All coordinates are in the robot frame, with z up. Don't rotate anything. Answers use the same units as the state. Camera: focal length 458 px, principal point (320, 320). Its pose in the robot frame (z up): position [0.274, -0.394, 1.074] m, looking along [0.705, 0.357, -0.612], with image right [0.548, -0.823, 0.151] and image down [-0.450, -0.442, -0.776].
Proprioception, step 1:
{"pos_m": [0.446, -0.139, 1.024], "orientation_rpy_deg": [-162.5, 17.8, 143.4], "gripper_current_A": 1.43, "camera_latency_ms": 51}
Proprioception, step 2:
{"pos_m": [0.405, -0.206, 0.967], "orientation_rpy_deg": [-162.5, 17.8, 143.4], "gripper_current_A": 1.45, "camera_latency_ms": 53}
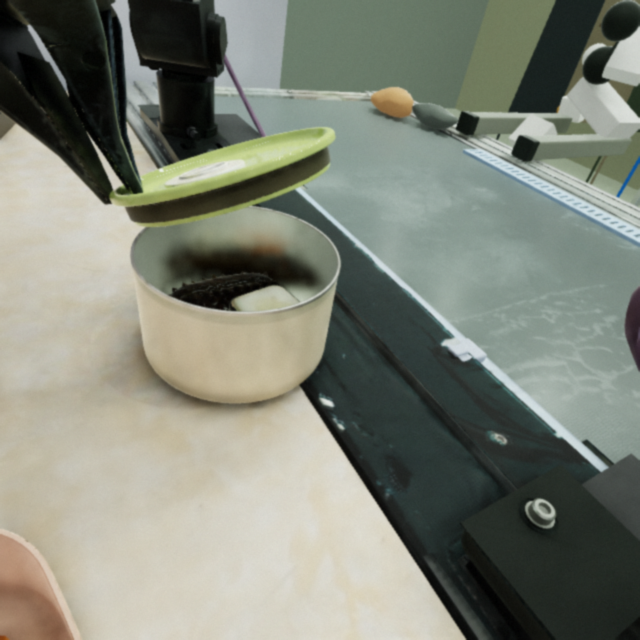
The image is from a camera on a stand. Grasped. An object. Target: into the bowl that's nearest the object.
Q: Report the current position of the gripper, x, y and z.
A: [0.405, -0.206, 0.967]
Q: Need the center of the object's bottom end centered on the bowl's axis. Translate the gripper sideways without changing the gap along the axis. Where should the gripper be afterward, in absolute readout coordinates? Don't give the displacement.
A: [0.402, -0.215, 0.967]
